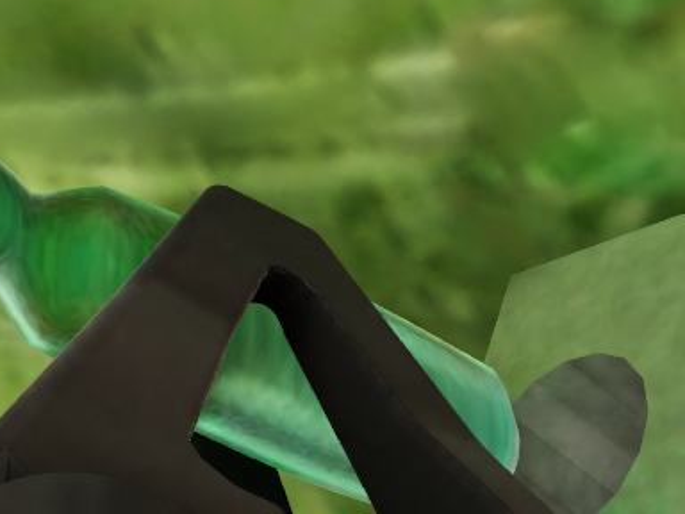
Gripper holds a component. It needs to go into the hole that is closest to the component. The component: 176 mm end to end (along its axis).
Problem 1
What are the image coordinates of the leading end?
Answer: (491, 461)
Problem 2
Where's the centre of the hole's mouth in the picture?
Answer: (557, 447)
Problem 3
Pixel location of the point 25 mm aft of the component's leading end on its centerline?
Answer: (301, 375)
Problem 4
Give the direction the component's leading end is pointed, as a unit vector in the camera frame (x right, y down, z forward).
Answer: [0.88, 0.43, 0.17]
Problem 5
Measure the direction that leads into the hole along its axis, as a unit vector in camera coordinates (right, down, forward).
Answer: [0.78, 0.60, 0.14]
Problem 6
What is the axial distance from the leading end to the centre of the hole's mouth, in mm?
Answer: 4.7
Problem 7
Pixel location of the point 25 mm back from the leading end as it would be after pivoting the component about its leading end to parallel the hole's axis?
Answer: (322, 334)
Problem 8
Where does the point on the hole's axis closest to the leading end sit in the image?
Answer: (526, 423)
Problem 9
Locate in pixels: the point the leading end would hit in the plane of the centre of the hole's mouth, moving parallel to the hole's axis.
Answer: (521, 485)
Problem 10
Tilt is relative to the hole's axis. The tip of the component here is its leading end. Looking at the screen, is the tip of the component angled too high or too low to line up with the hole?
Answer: Too high
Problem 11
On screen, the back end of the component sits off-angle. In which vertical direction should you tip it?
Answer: Up
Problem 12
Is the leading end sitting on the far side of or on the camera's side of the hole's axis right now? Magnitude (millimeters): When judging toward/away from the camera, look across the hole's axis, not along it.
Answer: 1.1 mm to the far side
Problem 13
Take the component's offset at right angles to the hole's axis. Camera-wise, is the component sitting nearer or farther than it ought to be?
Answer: farther
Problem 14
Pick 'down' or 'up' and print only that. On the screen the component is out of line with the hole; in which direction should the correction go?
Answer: up
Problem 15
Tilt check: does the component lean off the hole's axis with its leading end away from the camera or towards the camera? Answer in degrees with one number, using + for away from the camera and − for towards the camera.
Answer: 2
